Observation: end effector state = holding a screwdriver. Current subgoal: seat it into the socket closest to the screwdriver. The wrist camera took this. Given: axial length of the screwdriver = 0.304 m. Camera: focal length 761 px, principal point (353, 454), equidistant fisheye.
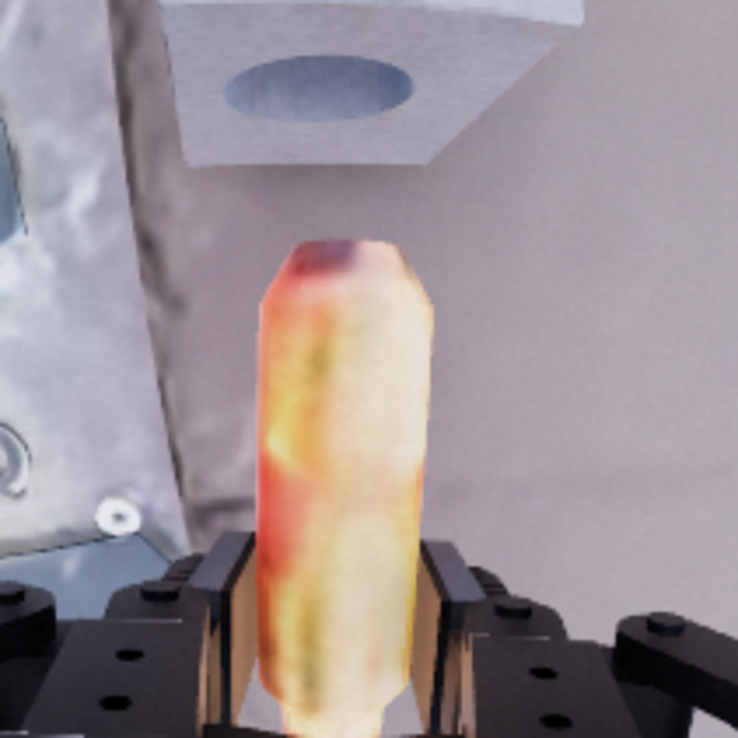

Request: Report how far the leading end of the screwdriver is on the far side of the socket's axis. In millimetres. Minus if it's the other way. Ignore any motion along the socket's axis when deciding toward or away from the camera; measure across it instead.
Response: 6
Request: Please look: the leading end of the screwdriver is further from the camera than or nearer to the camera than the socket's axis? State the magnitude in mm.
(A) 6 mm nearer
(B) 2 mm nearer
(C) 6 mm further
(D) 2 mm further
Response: C
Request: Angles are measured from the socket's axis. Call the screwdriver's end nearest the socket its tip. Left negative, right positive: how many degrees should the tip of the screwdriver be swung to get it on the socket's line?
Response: -4°
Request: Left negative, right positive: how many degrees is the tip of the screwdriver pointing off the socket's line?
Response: 4°
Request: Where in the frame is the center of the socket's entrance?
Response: (318, 92)
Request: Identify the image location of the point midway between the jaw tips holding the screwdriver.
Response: (334, 602)
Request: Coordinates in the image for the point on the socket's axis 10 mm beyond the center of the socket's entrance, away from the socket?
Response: (320, 151)
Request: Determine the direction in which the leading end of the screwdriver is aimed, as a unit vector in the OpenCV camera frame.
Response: [0.04, -0.99, -0.12]
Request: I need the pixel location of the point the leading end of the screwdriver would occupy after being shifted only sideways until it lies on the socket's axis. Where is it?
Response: (324, 243)
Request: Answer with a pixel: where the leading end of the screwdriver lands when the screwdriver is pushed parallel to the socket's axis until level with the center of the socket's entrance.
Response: (342, 103)
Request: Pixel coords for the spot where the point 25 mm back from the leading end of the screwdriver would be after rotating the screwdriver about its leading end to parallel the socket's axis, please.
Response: (354, 402)
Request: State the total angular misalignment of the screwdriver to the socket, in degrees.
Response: 4
